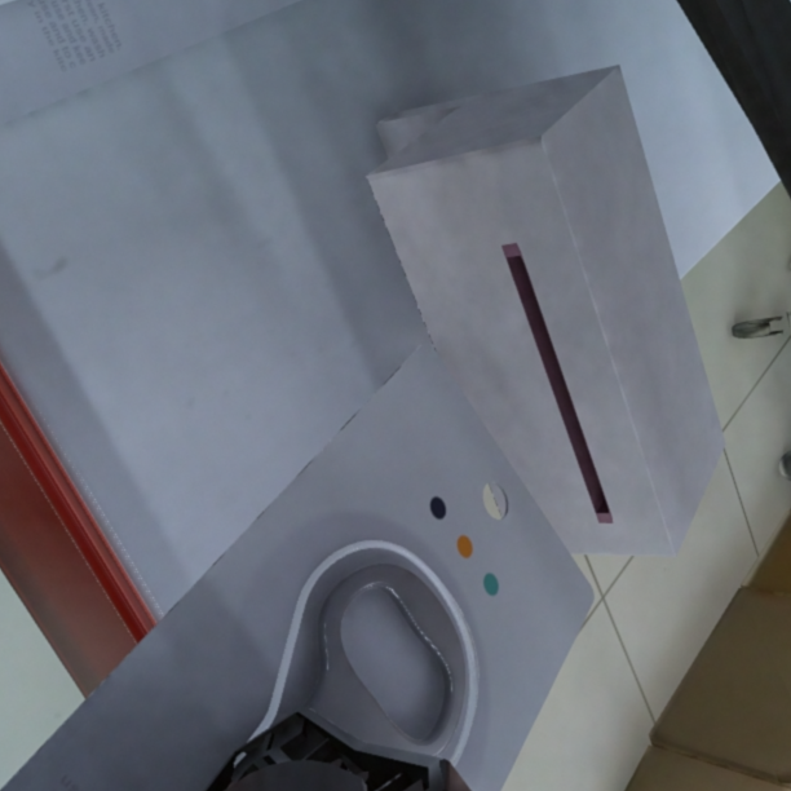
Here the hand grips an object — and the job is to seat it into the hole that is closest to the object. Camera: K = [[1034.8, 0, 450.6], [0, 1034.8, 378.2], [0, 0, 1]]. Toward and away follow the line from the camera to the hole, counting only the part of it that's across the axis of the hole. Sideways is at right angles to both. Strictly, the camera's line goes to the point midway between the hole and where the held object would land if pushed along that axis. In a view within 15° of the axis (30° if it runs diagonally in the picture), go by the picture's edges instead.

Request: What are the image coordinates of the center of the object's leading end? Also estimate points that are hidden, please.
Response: (514, 471)

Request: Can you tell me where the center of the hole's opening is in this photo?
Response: (561, 392)

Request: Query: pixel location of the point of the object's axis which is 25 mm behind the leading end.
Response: (467, 541)

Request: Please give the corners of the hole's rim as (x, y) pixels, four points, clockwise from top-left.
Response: (506, 257), (521, 255), (610, 513), (596, 513)

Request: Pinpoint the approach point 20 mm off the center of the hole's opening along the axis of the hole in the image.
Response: (530, 437)

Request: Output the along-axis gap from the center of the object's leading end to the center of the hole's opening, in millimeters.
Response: 35

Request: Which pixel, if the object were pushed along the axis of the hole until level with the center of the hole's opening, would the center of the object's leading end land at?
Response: (569, 390)

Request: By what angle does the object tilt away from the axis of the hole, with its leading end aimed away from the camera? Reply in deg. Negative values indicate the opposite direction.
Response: 2

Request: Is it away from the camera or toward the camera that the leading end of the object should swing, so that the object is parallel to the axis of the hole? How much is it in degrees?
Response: 2 degrees toward

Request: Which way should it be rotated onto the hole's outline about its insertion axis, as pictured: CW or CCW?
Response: CW

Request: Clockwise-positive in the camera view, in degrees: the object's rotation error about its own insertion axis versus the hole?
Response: -15°

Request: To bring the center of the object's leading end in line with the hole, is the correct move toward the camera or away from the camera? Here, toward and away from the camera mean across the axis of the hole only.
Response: Away

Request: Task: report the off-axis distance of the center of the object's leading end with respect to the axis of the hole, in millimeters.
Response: 3
